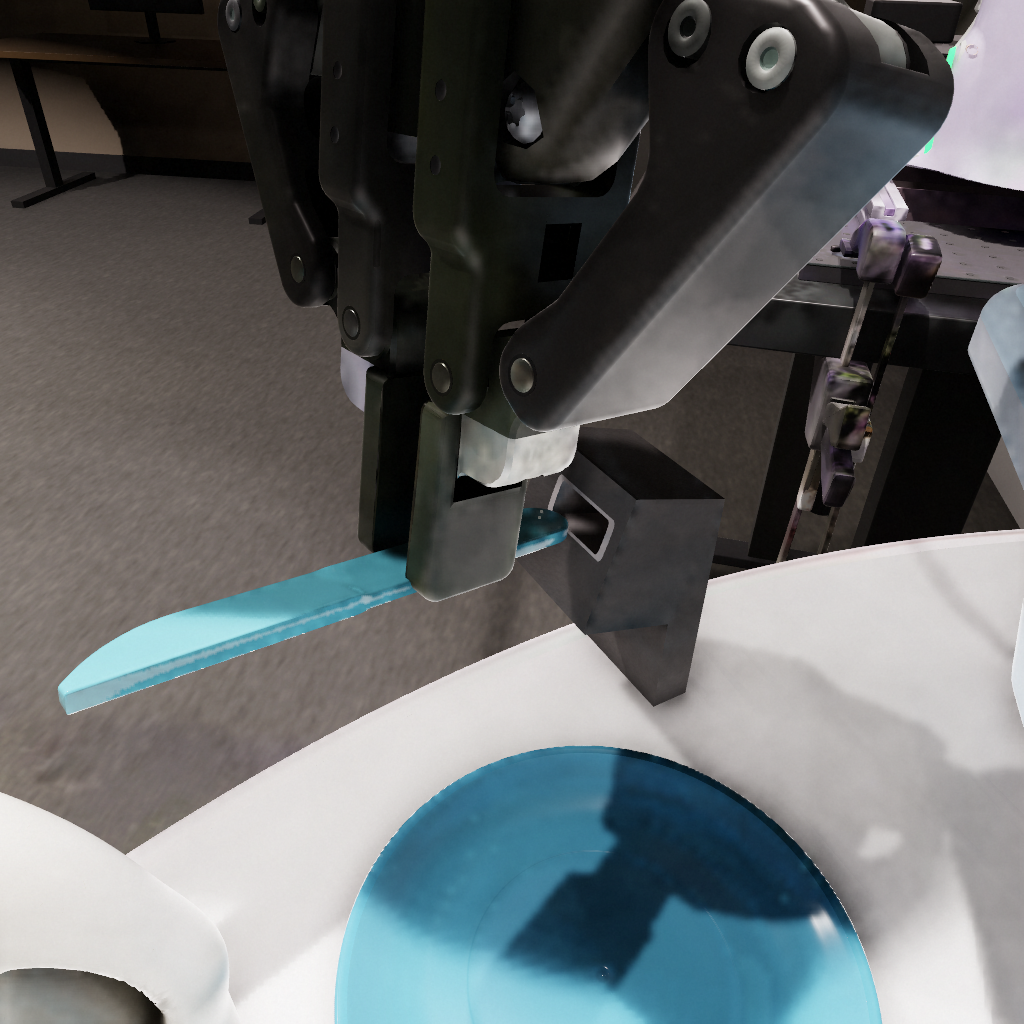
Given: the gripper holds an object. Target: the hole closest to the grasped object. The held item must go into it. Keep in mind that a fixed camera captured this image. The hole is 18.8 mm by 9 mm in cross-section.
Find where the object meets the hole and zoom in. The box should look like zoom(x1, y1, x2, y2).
zoom(530, 460, 680, 610)
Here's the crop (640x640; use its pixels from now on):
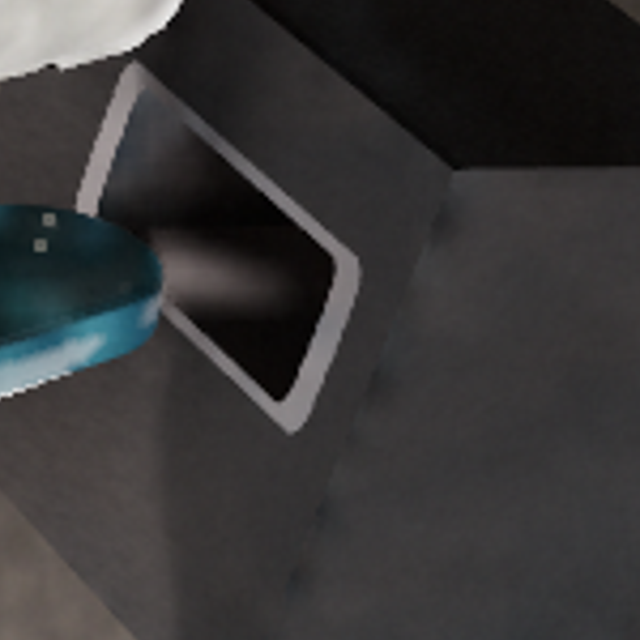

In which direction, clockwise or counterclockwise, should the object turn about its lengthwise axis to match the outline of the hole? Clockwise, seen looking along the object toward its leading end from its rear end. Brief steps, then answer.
Across its leading end, its midline runs from (120, 280) to (128, 226)
Matched to the hole, that would run from (118, 279) to (131, 227)
So it's rolled about 7° counterclockwise
Final answer: clockwise

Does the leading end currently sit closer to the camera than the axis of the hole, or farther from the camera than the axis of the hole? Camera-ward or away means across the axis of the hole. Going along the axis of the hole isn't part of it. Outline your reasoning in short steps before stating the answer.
Leading end at (124, 253), hole at (210, 242)
Gap along the axis ≈ 4.5 mm
Pushed straight in, it lands at (191, 251)
Its miss has a component of 18.8 px farther from the camera
Scale that way ≈ 12.08 px/mm
Offset = 18.8 / 12.08 = 1.6 mm
Final answer: farther

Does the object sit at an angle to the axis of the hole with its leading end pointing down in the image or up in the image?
up

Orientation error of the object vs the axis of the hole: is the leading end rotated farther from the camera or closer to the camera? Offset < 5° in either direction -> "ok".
farther

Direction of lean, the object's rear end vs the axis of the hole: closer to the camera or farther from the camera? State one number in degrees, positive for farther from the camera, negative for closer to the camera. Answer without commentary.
-6
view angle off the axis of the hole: 50°
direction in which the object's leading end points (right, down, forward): [0.73, -0.22, 0.65]
